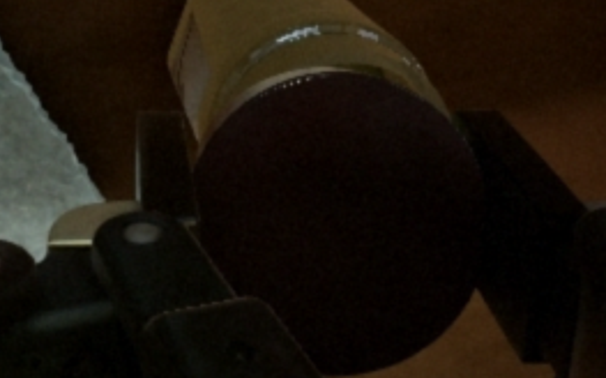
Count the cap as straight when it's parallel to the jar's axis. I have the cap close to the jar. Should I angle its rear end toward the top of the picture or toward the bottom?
Bottom

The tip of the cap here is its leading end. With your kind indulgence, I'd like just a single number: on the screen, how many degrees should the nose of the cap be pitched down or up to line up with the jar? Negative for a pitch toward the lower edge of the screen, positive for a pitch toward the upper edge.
+15°

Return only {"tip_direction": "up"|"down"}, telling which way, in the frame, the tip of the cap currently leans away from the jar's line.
{"tip_direction": "down"}

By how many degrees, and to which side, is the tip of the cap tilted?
4° to the right

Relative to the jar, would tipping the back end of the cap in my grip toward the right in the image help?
Yes

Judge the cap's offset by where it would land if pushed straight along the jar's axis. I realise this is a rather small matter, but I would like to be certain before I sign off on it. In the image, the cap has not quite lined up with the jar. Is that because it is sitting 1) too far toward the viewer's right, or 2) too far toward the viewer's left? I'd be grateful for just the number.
2

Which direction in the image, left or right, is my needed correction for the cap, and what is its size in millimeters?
Right, 6.7 mm

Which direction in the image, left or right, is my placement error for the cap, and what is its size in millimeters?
Left, 6.7 mm

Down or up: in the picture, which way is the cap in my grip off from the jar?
down

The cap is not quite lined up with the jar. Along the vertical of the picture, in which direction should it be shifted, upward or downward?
Upward

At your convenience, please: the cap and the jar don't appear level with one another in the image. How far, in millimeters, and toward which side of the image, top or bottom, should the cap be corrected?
Toward the top, 2.5 mm
